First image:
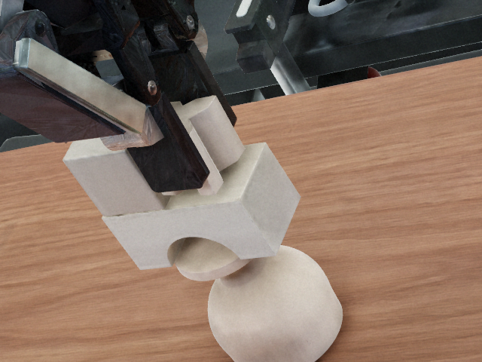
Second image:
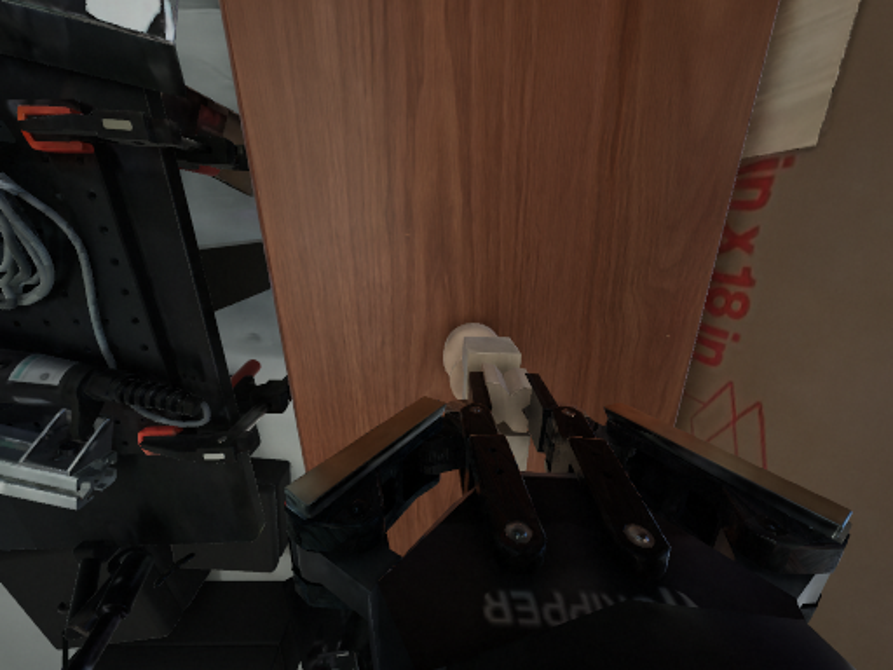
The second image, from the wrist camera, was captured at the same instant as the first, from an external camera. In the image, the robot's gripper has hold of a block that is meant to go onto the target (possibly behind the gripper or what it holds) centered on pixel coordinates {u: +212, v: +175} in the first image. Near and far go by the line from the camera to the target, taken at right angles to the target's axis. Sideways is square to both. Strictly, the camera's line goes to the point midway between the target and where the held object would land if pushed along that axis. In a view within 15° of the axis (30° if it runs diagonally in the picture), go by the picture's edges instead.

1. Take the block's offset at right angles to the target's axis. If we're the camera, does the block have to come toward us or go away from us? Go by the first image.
away from us
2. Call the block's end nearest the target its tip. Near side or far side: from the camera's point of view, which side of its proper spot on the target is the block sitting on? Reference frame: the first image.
Near side
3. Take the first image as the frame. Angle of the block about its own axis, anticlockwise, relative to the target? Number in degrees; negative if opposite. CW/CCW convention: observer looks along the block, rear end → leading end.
-6
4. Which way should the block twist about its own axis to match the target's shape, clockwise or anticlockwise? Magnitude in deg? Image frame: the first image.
6 deg anticlockwise
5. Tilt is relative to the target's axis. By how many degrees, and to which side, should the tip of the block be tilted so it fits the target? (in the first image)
3° to the right
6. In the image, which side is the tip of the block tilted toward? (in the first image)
Left
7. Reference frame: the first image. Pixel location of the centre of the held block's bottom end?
(204, 172)
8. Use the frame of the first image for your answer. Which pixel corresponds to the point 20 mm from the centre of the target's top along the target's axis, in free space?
(185, 135)
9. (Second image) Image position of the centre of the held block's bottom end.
(499, 385)
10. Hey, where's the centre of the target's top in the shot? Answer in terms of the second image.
(492, 382)
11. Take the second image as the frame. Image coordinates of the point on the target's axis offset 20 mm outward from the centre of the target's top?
(499, 400)
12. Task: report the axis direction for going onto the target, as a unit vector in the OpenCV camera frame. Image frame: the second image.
[-0.02, -0.32, 0.95]
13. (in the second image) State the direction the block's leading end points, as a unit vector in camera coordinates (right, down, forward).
[0.02, -0.28, 0.96]
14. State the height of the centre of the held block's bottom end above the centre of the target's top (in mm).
4.8
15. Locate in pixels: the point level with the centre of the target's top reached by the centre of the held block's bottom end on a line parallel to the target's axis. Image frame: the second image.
(498, 381)
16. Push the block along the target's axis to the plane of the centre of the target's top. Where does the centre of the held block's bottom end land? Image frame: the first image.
(210, 181)
